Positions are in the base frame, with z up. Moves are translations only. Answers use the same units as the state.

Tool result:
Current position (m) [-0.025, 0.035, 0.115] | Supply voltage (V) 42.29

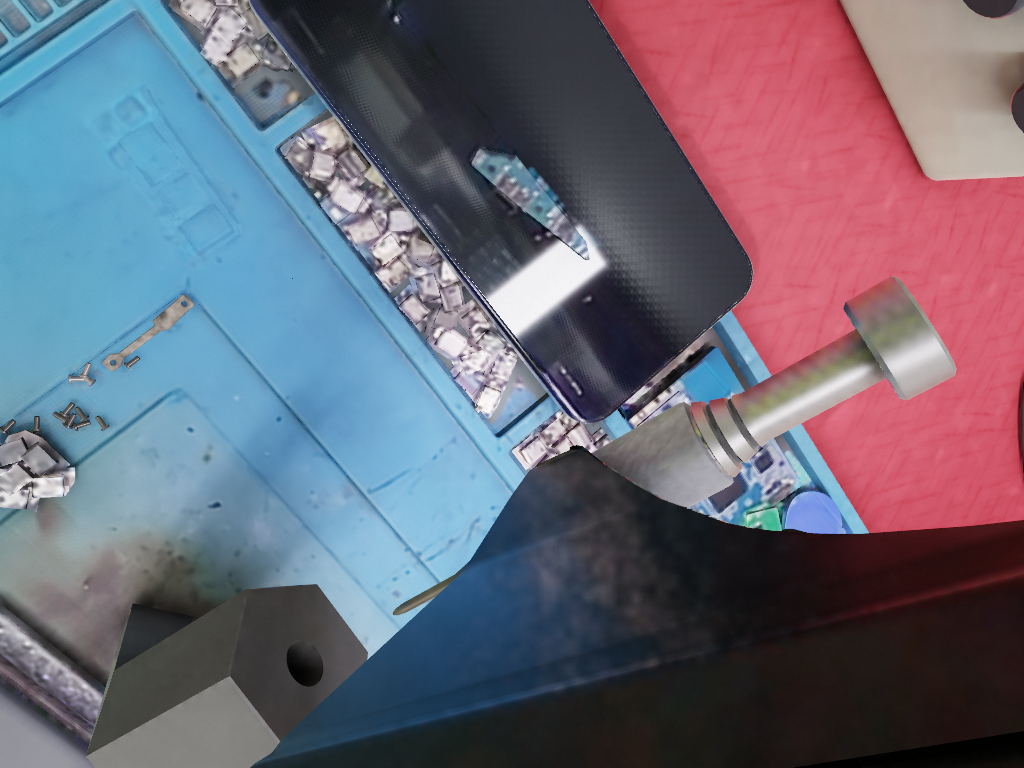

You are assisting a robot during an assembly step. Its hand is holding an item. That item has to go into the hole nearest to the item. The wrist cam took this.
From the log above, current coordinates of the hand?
[-0.025, 0.035, 0.115]
